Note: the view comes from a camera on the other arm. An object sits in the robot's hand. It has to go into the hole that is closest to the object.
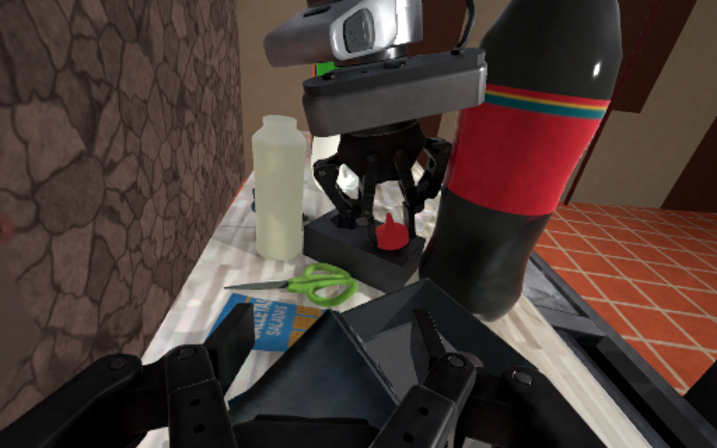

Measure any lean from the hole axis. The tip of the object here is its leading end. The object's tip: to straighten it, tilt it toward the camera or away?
Toward, by 5°.
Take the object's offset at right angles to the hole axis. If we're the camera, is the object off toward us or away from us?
toward us
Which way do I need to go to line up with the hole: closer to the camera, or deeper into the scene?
Deeper into the scene.
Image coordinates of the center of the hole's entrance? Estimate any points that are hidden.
(391, 238)
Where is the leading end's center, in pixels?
(391, 239)
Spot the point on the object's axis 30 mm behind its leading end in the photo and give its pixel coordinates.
(389, 217)
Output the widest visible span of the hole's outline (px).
37 px
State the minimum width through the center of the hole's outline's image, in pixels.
18 px
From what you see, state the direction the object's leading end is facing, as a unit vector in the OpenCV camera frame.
[0.15, 0.85, 0.50]
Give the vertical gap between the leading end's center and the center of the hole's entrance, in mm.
6.4 mm
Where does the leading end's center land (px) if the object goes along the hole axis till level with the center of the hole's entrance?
(390, 244)
